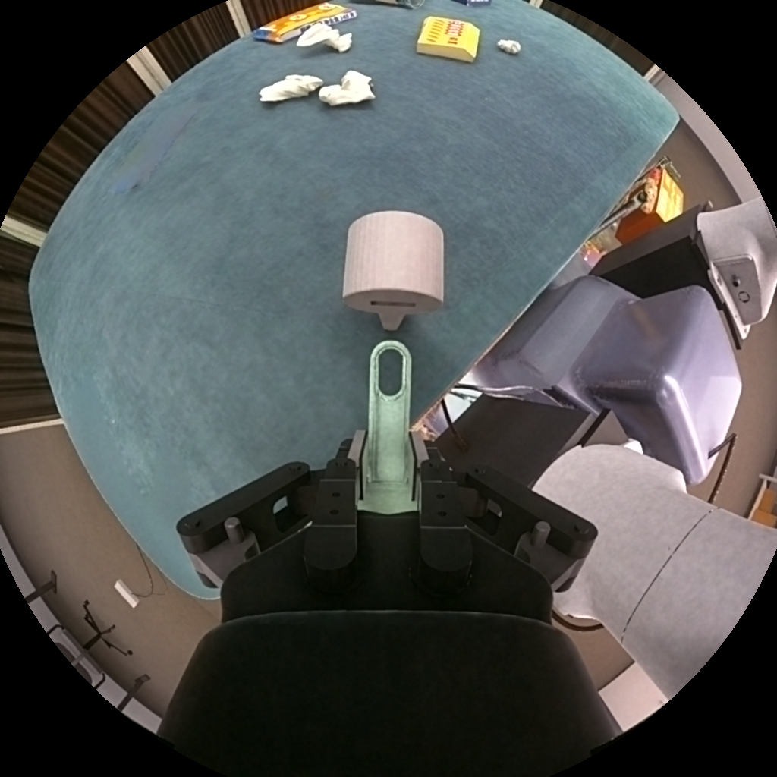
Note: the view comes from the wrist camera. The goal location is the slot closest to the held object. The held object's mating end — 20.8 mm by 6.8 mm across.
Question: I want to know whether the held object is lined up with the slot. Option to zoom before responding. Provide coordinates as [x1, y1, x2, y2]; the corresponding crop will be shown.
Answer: [300, 260, 530, 490]
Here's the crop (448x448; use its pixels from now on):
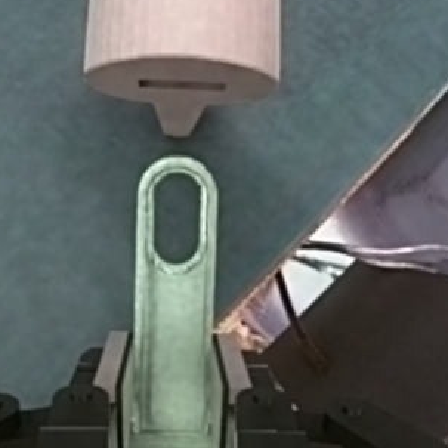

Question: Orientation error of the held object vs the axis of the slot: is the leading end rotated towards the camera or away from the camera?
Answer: towards

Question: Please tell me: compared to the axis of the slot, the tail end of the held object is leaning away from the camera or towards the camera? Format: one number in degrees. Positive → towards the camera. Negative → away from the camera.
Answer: -10

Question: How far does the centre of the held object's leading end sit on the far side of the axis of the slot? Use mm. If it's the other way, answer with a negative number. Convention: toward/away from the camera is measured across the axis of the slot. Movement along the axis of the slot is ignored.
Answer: 6

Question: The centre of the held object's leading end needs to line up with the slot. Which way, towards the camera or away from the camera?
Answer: towards

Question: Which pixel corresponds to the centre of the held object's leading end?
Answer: (178, 156)

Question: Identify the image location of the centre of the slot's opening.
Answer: (181, 85)

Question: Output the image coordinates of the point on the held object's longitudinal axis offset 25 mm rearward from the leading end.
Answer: (175, 251)

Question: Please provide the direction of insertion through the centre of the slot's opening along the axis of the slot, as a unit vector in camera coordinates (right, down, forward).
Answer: [0.04, -1.00, -0.04]

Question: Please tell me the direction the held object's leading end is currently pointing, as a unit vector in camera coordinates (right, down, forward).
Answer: [0.03, -0.98, -0.22]

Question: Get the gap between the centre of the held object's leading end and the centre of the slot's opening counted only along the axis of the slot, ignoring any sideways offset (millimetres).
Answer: 17

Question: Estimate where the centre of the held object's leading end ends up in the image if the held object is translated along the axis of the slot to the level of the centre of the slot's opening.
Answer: (181, 90)

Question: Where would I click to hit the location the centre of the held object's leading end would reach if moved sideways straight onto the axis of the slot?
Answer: (178, 153)
